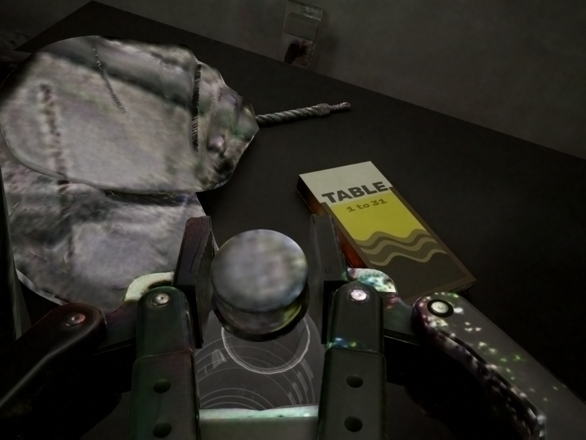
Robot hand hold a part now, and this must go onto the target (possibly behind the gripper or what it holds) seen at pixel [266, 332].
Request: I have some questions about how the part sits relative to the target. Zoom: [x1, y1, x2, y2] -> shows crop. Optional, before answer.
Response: [110, 180, 350, 420]
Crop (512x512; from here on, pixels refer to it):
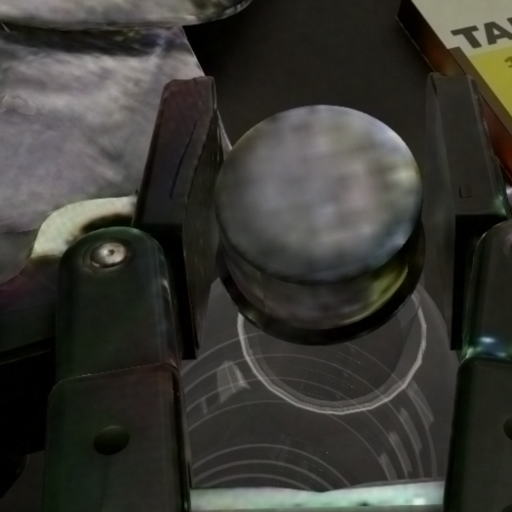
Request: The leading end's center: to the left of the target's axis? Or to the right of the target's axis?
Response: Left
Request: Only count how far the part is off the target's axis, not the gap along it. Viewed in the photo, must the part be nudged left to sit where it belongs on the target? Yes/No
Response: No
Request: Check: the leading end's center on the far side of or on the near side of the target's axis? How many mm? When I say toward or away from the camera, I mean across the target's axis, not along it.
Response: Near side, 3.3 mm
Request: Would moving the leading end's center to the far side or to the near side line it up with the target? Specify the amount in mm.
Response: Far side, 3.3 mm
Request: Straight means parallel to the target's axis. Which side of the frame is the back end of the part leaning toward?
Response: Left
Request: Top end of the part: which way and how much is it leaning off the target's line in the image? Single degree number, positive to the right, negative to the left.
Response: -8°
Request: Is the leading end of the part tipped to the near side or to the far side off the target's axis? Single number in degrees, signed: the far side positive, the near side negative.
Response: 11
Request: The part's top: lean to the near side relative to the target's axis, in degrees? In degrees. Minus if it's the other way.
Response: 11
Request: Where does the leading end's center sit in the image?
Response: [321, 248]
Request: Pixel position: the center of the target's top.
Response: [333, 325]
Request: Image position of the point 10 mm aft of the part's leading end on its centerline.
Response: [319, 216]
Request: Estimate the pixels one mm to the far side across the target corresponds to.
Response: 5.0
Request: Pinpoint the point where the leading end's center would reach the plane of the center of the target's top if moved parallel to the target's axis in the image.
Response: [300, 333]
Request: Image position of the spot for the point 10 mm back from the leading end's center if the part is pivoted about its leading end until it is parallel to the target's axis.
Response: [331, 208]
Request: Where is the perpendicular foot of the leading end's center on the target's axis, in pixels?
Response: [357, 240]
